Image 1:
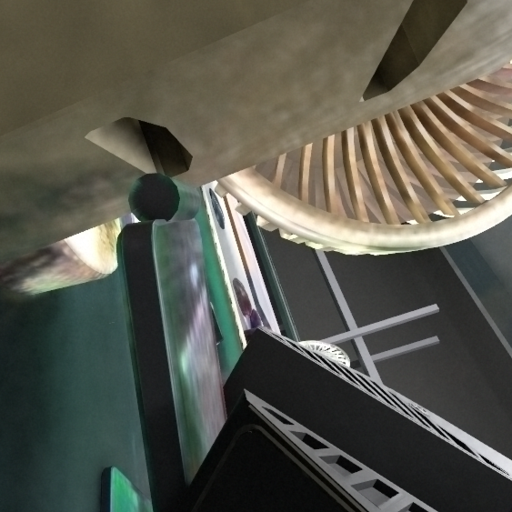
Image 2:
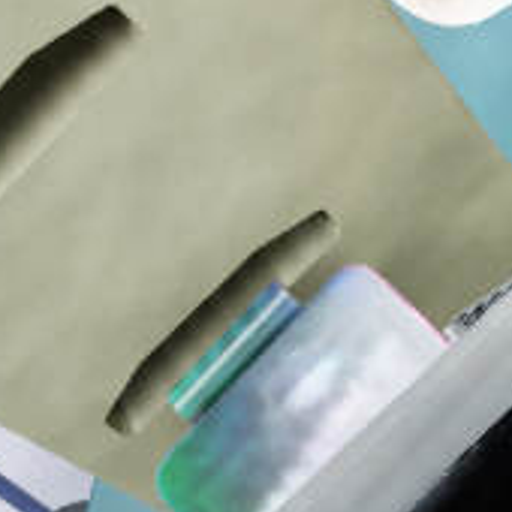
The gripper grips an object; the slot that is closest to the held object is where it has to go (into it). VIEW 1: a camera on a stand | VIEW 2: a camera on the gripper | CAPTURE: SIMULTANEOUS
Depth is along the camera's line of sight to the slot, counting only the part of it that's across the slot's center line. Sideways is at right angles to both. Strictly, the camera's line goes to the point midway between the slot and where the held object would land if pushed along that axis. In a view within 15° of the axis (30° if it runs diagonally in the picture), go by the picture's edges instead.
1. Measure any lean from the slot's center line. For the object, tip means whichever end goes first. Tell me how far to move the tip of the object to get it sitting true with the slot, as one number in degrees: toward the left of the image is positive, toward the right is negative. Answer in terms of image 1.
11°
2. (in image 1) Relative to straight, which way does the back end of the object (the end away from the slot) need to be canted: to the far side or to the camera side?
Camera side
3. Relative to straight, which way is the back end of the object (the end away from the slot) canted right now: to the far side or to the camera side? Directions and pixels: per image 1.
Far side
